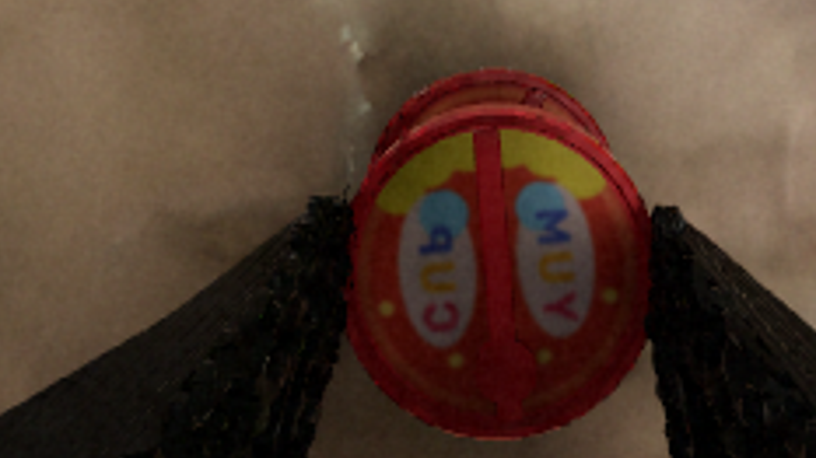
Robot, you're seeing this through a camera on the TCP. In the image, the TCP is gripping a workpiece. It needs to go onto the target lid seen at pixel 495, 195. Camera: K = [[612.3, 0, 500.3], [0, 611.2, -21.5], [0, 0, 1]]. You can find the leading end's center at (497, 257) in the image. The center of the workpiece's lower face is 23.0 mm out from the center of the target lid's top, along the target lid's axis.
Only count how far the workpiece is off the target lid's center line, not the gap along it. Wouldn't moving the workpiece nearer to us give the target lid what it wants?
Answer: Yes

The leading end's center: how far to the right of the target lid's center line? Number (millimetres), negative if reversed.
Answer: 0.6

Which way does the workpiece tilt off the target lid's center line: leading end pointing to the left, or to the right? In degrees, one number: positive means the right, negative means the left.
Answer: 0

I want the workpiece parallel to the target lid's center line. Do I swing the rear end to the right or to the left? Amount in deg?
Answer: 0°
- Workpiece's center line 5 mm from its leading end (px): (497, 271)
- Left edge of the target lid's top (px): (368, 194)
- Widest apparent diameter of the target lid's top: 252 px
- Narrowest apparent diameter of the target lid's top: 247 px
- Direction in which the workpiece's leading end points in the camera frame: [0.00, 0.04, 1.00]
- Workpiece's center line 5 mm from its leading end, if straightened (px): (497, 271)
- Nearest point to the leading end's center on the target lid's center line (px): (494, 241)
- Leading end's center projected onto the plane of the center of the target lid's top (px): (498, 207)
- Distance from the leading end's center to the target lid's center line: 2.6 mm
